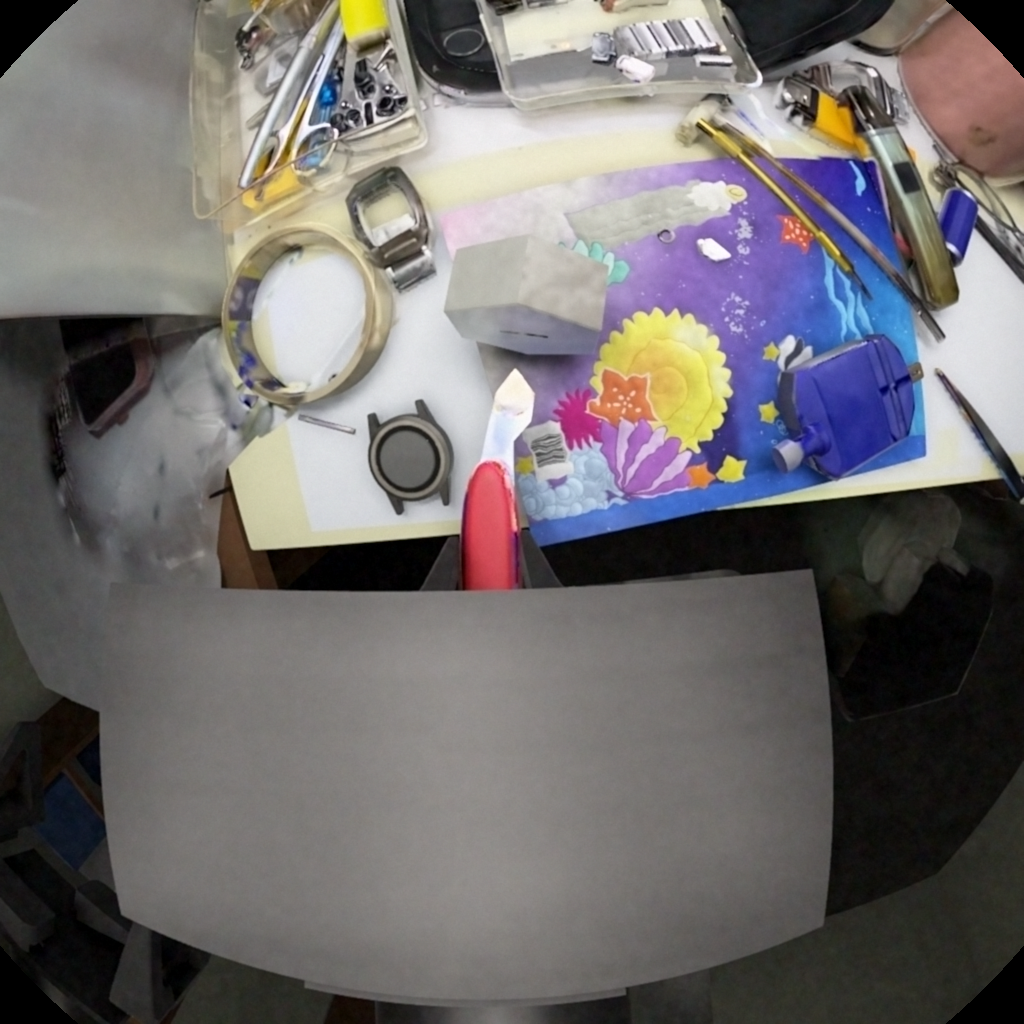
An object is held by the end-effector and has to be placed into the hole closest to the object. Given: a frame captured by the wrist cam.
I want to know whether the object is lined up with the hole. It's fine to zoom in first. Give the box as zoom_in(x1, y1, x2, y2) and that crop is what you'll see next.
zoom_in(380, 290, 650, 560)
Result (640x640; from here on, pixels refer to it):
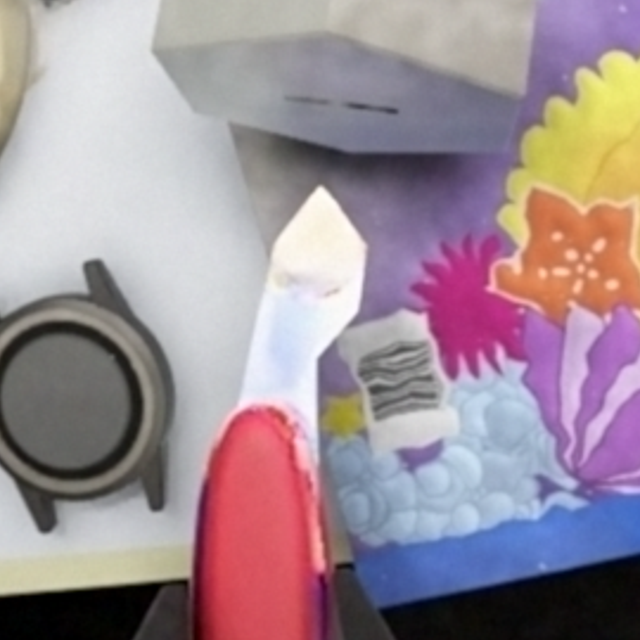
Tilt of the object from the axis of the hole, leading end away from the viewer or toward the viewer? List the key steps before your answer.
If it were straight, the object would be seen about 78° from end-on
It's seen about 87° from end-on
Its back end leans 87 - 78 = 9° away from the viewer, so its leading end points toward the viewer
Answer: toward
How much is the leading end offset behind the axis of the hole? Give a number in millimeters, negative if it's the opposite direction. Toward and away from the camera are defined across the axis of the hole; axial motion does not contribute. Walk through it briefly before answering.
Leading end at (322, 186), hole at (340, 104)
Gap along the axis ≈ 10.3 mm
Pushed straight in, it lands at (333, 117)
Its miss has a component of 14.7 px away from the viewer
Scale that way ≈ 1.94 px/mm
Offset = 14.7 / 1.94 = 7.6 mm
Answer: +7.6
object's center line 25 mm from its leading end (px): (310, 361)
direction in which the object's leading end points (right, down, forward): [0.07, -0.96, -0.26]
